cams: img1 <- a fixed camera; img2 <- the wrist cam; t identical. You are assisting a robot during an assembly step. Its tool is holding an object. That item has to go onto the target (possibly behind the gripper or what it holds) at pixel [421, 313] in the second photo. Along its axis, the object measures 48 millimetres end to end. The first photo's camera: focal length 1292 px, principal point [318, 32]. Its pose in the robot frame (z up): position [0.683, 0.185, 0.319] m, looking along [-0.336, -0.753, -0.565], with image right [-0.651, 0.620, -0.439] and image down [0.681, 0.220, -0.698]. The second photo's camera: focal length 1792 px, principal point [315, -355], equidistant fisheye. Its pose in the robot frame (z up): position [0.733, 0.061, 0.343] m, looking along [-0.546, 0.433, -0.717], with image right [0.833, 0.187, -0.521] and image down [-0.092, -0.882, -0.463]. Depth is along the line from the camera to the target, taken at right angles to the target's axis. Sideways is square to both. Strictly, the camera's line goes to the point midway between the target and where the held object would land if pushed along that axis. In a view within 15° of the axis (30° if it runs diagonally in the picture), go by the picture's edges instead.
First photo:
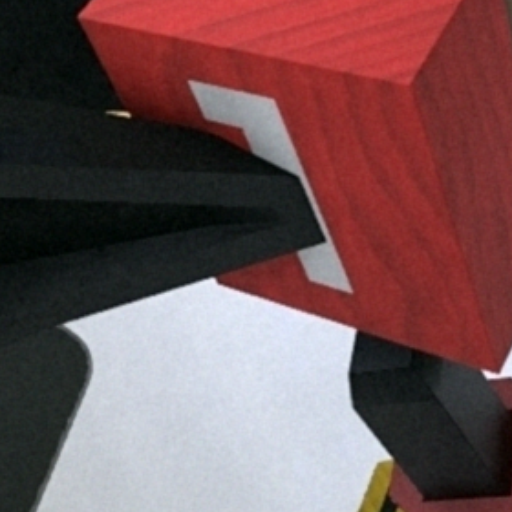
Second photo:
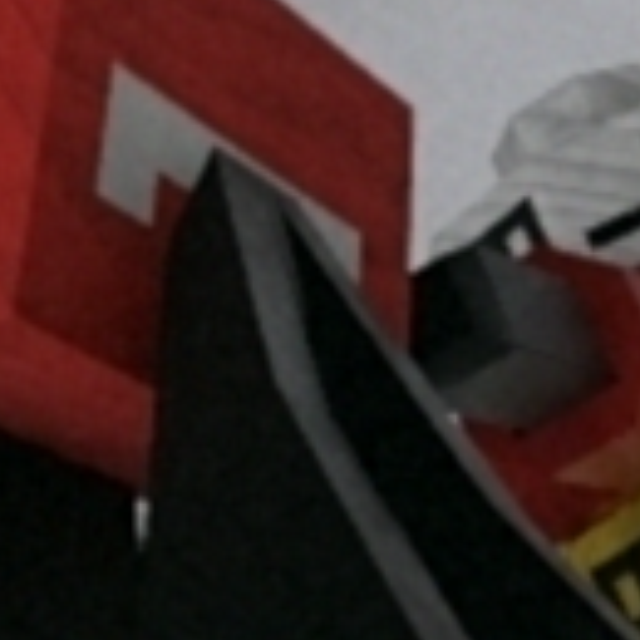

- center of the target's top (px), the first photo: [384, 341]
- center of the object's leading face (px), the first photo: [383, 266]
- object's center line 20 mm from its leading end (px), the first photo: [344, 163]
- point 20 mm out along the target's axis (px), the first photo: [314, 245]
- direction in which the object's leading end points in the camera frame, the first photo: [0.26, 0.72, 0.65]
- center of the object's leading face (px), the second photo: [322, 318]
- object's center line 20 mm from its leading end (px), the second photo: [187, 236]
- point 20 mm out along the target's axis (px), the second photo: [306, 274]
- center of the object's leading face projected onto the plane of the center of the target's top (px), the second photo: [358, 330]
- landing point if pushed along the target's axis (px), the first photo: [404, 296]

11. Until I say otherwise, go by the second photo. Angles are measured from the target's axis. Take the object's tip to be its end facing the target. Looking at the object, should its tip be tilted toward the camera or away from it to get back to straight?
away

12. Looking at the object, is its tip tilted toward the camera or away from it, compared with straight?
toward

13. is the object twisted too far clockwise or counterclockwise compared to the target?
clockwise

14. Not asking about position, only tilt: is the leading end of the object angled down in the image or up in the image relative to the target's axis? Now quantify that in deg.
down, 9°

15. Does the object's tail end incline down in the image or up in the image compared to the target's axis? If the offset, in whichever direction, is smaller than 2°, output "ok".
up

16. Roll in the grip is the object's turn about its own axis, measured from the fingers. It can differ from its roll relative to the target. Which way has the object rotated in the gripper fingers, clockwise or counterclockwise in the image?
Clockwise

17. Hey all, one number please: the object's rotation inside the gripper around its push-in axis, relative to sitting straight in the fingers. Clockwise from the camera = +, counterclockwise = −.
15°

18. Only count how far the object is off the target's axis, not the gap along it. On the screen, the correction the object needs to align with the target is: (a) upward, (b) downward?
(a) upward

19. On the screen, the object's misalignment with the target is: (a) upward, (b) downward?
(b) downward

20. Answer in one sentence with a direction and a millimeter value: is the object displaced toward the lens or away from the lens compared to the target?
It is displaced 5.9 mm away from the lens.

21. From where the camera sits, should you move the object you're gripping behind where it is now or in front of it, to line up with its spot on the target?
In front

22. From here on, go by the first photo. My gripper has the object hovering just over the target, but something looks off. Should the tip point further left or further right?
Further right.

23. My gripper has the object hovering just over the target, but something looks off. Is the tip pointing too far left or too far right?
Too far left.
